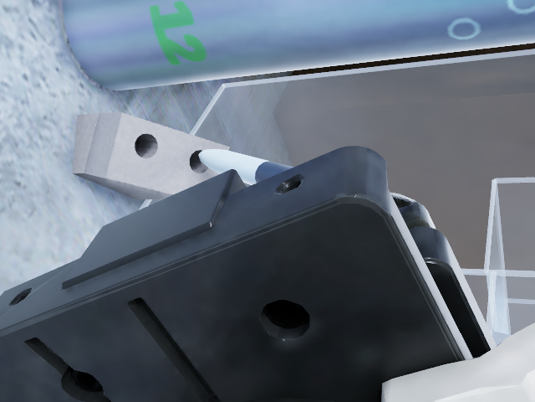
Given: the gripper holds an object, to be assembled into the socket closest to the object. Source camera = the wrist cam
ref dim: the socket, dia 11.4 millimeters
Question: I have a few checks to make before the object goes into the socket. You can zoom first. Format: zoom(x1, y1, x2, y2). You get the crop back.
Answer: zoom(150, 110, 250, 210)
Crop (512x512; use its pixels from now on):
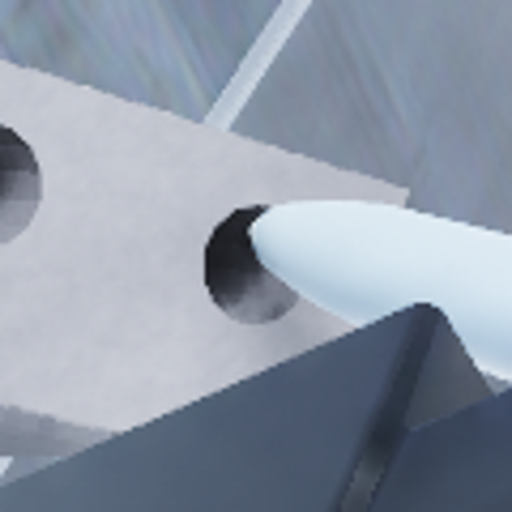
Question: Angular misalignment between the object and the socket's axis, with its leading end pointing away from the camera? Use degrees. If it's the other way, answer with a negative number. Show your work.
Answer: If it were straight, the object would be seen about 28° from end-on
It's seen about 20° from end-on
Its tail end leans 28 - 20 = 8° nearer to the camera, so its leading end points further from the camera
Final answer: 8
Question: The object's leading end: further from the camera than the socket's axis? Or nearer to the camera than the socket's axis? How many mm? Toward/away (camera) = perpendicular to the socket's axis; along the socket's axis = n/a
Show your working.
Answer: Leading end at [262, 232], socket at [256, 265]
Gap along the axis ≈ 7.4 mm
Pushed straight in, it lands at [225, 228]
Its miss has a component of 35.3 px nearer to the camera
Scale that way ≈ 9.47 px/mm
Offset = 35.3 / 9.47 = 3.7 mm
Final answer: 3.7 mm nearer
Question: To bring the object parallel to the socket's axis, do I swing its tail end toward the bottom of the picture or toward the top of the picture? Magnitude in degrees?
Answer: 4° up
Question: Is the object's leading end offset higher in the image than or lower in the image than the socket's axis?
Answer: higher
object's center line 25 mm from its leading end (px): [361, 261]
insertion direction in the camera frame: [-0.56, -0.11, 0.82]
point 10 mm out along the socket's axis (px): [308, 271]
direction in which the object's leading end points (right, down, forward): [-0.43, -0.17, 0.89]
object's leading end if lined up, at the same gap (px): [294, 270]
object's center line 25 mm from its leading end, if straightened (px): [401, 247]
